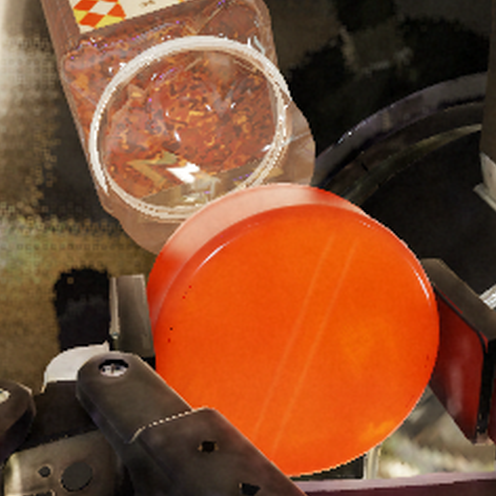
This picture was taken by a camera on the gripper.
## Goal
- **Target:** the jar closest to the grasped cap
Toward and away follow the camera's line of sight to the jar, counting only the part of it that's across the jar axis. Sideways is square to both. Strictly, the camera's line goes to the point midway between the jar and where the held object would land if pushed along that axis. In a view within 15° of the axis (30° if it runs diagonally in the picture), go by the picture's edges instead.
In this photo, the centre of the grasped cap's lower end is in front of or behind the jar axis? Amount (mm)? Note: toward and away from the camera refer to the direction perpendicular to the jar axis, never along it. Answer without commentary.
15.0 mm behind
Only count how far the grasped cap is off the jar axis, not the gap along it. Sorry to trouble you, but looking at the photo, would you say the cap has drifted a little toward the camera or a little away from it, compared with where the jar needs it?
away
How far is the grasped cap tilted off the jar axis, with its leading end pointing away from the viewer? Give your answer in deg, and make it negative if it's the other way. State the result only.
21
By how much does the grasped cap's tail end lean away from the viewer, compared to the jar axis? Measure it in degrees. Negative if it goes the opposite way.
-21
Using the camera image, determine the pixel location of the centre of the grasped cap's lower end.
(272, 309)
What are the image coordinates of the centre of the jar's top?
(214, 178)
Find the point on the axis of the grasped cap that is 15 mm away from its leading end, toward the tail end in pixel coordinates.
(291, 336)
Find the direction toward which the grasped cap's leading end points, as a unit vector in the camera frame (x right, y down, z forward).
[-0.08, -0.23, 0.97]
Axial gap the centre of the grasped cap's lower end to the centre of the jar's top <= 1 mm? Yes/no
no
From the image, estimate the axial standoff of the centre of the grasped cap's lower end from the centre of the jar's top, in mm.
32.4
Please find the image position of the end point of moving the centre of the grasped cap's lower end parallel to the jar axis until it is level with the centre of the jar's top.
(230, 225)
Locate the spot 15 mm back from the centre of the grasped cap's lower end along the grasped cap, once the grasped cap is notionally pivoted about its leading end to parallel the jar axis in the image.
(297, 358)
